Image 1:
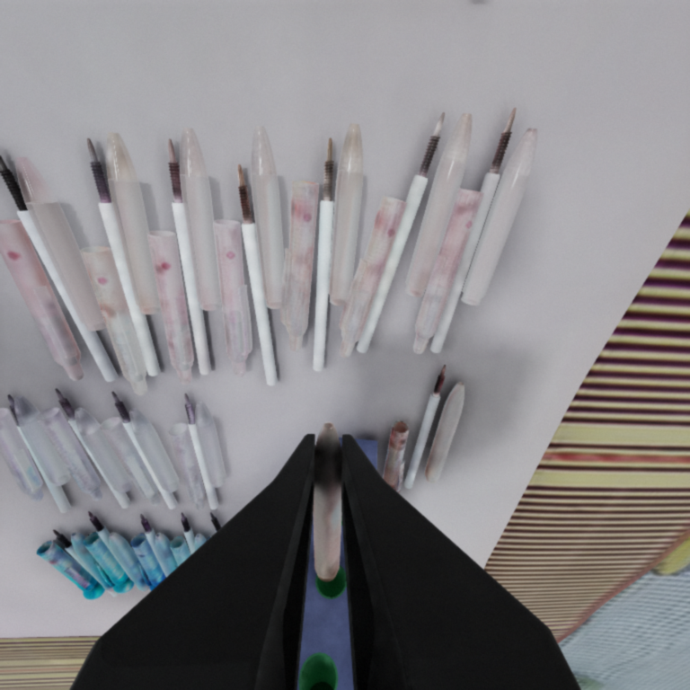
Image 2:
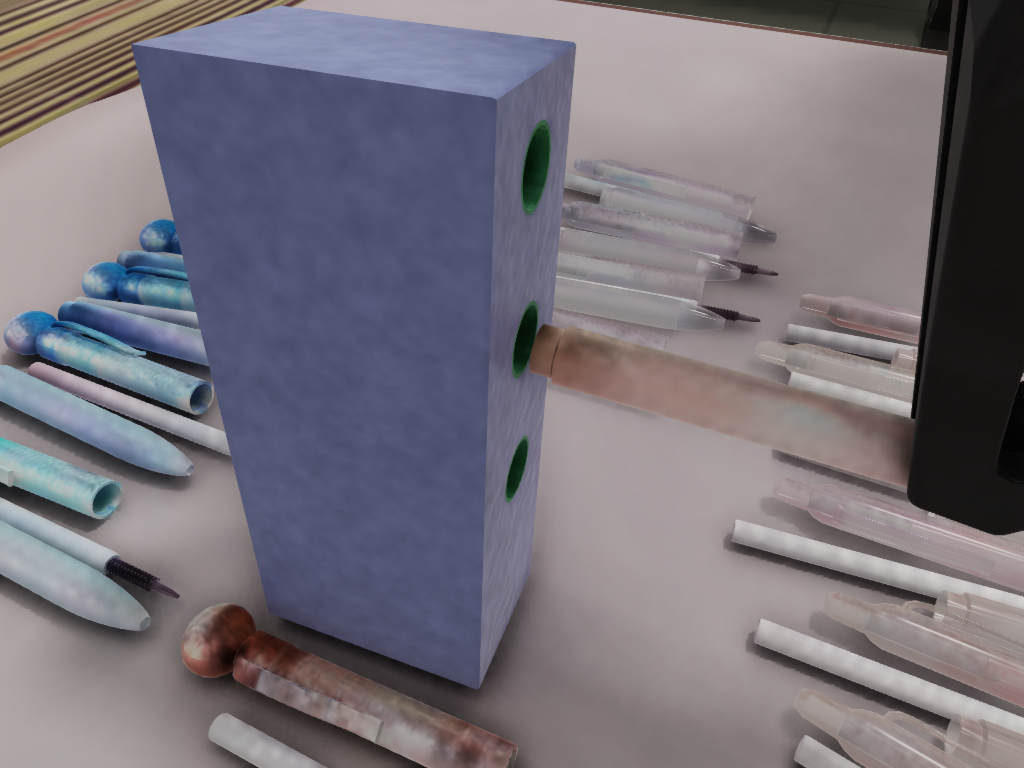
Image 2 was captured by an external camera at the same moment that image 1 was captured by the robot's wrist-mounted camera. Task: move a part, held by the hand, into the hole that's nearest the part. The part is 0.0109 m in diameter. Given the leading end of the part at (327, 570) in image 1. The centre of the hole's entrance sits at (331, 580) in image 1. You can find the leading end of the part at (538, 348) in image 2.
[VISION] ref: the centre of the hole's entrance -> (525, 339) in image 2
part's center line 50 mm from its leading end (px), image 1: (327, 498)
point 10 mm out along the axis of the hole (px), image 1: (331, 568)
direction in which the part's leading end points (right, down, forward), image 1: [-0.03, 0.87, 0.49]
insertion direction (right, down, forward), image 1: [-0.01, 0.86, 0.52]
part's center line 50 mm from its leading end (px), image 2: (823, 428)
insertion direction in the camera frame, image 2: [-0.94, -0.24, 0.25]
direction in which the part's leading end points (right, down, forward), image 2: [-0.93, -0.28, 0.25]
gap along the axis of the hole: 0.002 m
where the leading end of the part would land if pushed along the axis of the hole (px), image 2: (529, 346)
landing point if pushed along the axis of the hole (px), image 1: (327, 572)

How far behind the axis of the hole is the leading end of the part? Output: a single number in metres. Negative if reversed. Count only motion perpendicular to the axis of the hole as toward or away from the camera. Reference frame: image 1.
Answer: +0.003

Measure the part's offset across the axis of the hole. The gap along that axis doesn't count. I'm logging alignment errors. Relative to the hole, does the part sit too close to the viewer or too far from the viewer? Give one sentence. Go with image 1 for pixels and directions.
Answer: It sits too far from the viewer.

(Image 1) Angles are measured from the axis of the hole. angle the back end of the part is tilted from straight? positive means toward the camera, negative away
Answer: -2°

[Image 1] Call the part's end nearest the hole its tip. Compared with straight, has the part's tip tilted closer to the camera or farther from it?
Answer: Closer to the camera.

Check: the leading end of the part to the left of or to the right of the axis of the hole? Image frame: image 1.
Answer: left

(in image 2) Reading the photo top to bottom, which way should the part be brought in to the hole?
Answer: Toward the top
